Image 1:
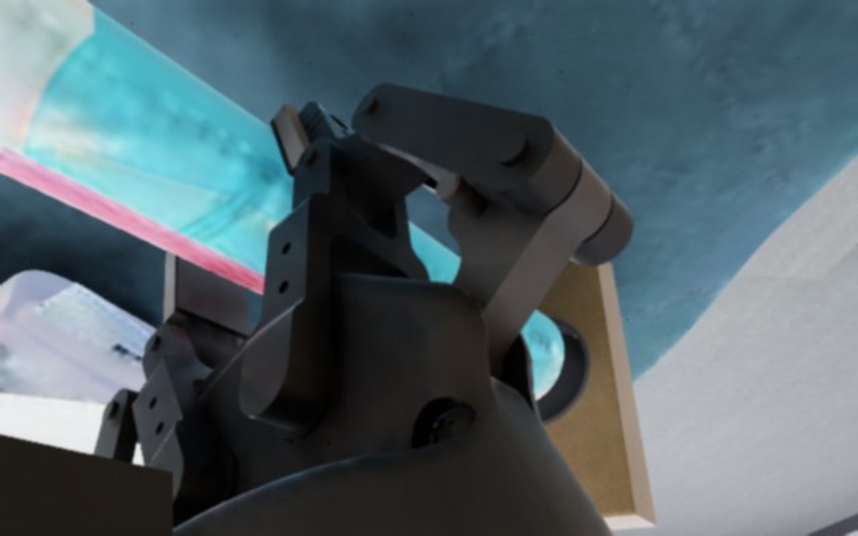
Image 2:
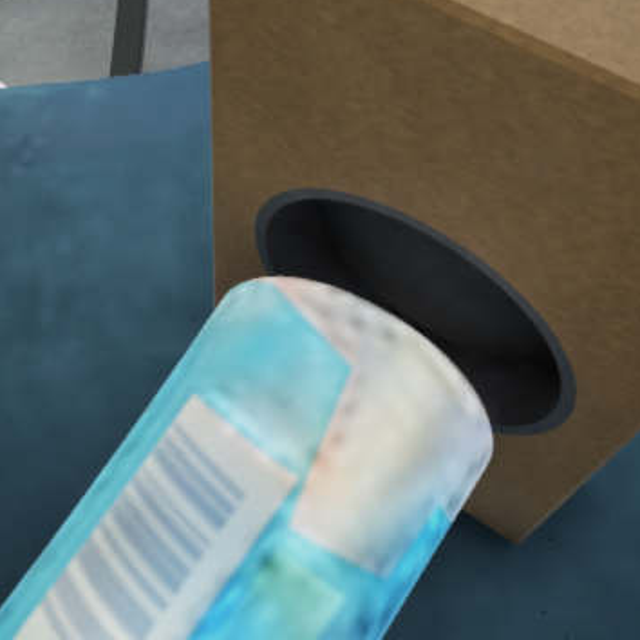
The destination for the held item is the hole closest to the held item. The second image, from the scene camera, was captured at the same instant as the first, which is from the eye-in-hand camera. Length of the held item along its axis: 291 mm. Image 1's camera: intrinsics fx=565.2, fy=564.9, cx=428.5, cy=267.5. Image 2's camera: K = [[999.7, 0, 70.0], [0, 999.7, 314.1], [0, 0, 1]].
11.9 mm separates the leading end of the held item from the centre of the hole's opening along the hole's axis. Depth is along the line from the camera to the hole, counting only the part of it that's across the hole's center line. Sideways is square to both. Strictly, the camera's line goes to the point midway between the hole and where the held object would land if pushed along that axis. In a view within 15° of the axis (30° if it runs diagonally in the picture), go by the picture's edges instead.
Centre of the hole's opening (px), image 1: [532, 370]
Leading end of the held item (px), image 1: [520, 360]
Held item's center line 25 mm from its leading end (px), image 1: [488, 341]
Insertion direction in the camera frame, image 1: [0.60, 0.49, 0.63]
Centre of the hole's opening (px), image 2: [400, 317]
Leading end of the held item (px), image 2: [355, 369]
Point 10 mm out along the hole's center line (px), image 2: [365, 363]
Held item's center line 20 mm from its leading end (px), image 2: [289, 468]
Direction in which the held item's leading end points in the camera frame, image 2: [0.60, -0.73, 0.34]
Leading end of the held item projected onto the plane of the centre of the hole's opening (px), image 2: [397, 315]
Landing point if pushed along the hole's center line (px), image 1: [533, 370]
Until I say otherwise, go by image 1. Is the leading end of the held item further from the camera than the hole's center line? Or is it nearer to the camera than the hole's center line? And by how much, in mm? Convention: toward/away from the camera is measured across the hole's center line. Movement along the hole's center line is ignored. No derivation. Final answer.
0 mm
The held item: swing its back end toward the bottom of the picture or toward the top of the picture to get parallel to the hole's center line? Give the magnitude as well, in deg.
5° up
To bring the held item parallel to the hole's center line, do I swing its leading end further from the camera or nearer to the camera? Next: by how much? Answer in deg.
0°
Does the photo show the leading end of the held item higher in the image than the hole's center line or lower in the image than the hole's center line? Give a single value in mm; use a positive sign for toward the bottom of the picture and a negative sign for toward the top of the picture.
0
